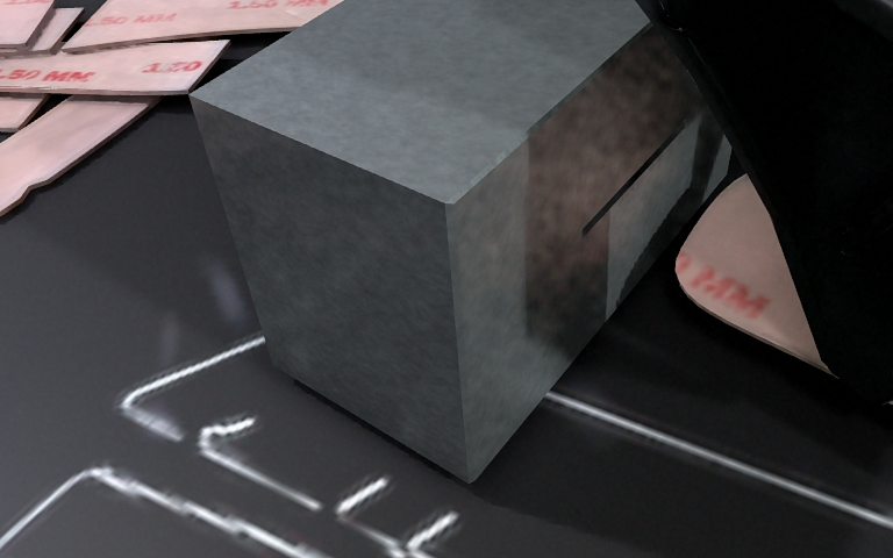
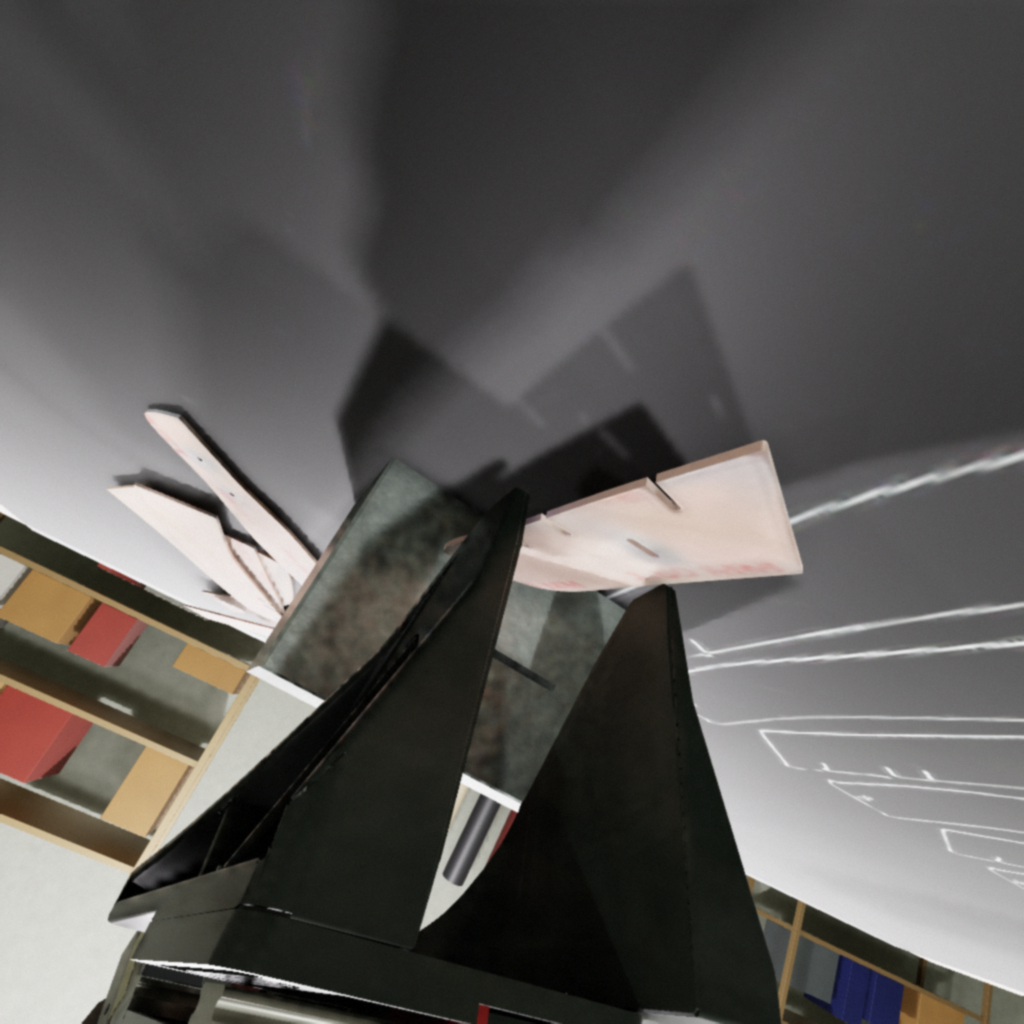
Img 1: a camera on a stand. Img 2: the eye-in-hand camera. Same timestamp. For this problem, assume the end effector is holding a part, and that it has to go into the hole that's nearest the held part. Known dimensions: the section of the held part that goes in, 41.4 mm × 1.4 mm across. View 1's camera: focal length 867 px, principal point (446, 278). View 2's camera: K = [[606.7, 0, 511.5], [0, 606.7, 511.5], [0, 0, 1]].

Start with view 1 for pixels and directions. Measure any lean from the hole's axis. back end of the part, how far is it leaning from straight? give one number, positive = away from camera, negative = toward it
-4°
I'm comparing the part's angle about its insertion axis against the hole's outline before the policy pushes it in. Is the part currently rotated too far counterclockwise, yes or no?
Yes.
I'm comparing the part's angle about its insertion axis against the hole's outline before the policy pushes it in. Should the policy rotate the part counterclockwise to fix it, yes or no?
No.
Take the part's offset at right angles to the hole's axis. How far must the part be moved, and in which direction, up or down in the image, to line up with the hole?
4.8 mm up
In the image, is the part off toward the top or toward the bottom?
Bottom
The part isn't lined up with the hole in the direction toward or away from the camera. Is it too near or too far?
Too far
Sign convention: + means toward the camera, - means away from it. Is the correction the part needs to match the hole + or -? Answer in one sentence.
The correction is +.
